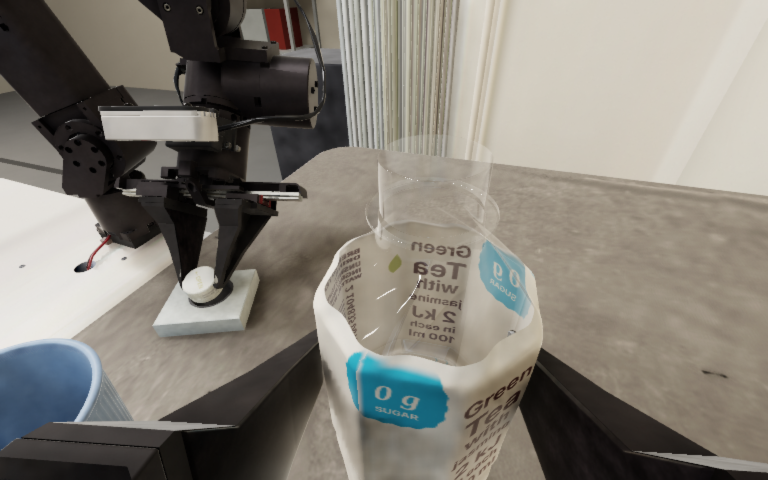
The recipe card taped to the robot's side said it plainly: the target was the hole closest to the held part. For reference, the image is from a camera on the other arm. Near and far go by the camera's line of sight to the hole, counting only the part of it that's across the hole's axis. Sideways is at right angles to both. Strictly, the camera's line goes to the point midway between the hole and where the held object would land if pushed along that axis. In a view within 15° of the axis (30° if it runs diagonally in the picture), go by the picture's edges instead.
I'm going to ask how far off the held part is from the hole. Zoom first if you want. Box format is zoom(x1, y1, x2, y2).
zoom(160, 230, 260, 330)
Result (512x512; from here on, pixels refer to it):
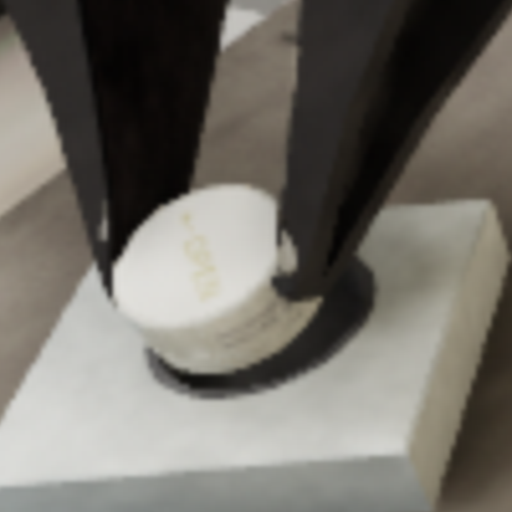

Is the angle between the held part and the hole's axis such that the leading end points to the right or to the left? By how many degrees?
Right, 9°

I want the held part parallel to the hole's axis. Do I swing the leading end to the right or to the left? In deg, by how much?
Left, 9°

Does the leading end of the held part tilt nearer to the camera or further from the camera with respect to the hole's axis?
Further

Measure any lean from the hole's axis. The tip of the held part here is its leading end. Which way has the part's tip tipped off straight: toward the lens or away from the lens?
Away from the lens, by 11°.

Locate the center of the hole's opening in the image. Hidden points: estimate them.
(262, 318)

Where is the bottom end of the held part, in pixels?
(239, 299)

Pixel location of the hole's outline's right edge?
(360, 276)

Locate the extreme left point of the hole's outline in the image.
(159, 362)

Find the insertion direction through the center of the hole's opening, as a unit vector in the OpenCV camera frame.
[0.03, 0.81, 0.59]

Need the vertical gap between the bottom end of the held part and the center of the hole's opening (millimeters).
5.1 mm

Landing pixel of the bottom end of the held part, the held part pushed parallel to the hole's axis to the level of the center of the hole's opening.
(249, 320)

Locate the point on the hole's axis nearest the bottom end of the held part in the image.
(253, 297)
